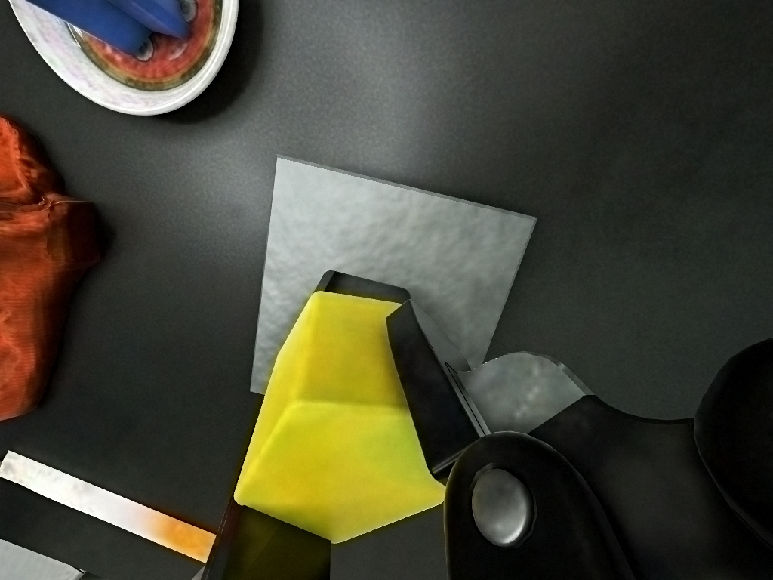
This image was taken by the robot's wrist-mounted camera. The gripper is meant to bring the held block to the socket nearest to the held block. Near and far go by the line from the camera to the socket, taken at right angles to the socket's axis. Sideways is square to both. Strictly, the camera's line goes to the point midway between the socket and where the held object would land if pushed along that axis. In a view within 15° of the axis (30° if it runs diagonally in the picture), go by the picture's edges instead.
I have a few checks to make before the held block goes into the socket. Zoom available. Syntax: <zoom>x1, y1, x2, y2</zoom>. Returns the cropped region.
<zoom>180, 200, 530, 550</zoom>
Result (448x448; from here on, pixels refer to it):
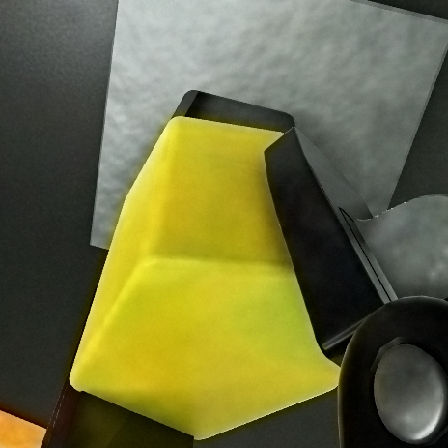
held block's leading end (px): (217, 189)
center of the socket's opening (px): (226, 168)
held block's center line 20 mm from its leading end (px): (219, 253)
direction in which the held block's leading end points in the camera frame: [-0.13, -0.43, 0.89]
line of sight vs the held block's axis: 36°

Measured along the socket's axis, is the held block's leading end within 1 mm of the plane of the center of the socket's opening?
no
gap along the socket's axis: 12.2 mm
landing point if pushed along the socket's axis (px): (226, 167)
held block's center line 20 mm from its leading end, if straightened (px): (194, 240)
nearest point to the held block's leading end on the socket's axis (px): (216, 190)

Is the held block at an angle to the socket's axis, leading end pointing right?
no

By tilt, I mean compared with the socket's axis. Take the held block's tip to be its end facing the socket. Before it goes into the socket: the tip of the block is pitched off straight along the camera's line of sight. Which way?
Toward the lens

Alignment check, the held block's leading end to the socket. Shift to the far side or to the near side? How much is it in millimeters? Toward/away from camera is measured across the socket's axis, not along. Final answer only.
far side, 0.4 mm
